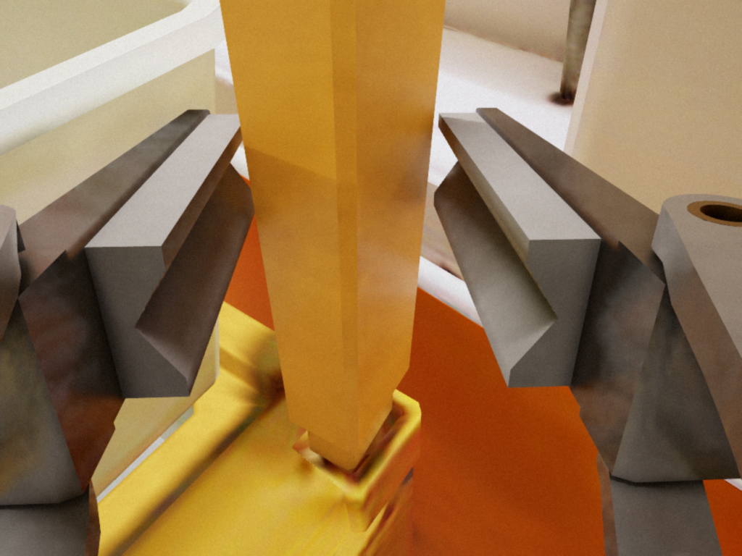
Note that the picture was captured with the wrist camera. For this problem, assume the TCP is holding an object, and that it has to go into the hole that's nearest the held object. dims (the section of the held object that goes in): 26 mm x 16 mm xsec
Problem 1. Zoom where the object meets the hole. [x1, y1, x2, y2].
[120, 126, 550, 556]
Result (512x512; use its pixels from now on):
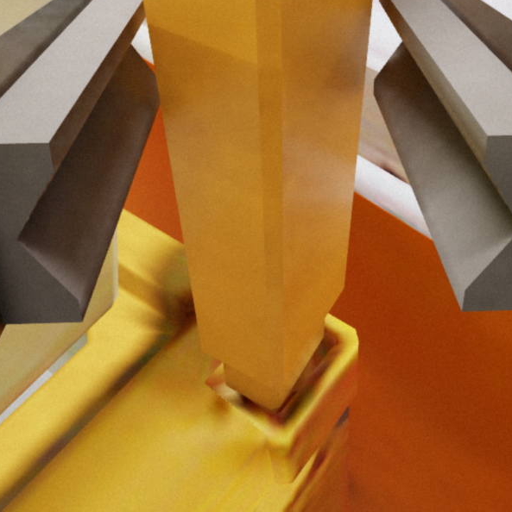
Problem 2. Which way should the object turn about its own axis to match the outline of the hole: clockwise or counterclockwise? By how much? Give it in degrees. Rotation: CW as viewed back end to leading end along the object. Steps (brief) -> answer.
Across its leading end, its midline runs from x=248, y=342 to x=302, y=370
Matched to the hole, that would run from x=251, y=339 to x=300, y=373
So it's rolled about 7° counterclockwise
Final answer: 7° clockwise
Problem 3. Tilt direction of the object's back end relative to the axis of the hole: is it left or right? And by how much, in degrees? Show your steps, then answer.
Leading end at x=275, y=356
50 mm back along its center line: x=272, y=227
If it were straight, that would be at x=258, y=225
The difference has a component of 13.9 px right
At about 4.94 px/mm, that's 13.9 / 4.94 = 2.8 mm
Its back end leans asin(2.8 / 50) = 3° that way, so its leading end points left
Final answer: 3° right
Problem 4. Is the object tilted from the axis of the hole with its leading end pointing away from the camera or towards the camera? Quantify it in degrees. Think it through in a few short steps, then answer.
Leading end at x=275, y=356
50 mm back along its center line: x=272, y=227
If it were straight, that would be at x=258, y=225
The difference has a component of 2.9 px towards the camera
At about 3.66 px/mm, that's 2.9 / 3.66 = 0.8 mm
Its back end leans asin(0.8 / 50) = 1° that way, so its leading end points away from the camera
Final answer: 1° away
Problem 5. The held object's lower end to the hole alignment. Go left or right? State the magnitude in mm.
1.7 mm right
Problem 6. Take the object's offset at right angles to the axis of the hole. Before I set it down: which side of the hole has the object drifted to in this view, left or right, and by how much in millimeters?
Left, 1.7 millimeters
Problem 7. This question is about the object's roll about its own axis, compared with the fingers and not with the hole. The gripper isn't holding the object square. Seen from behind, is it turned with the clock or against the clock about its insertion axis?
It's turned with the clock.
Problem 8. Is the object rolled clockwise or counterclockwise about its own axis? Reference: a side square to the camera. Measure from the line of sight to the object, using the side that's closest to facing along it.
clockwise
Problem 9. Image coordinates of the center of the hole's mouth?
x=282, y=358
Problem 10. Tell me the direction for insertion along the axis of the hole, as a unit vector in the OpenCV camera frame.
[0.05, 0.71, 0.70]
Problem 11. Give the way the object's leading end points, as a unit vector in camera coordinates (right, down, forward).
[-0.01, 0.71, 0.71]
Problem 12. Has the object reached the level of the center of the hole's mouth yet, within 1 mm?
yes
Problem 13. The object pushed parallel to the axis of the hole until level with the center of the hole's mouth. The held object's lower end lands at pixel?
x=275, y=358
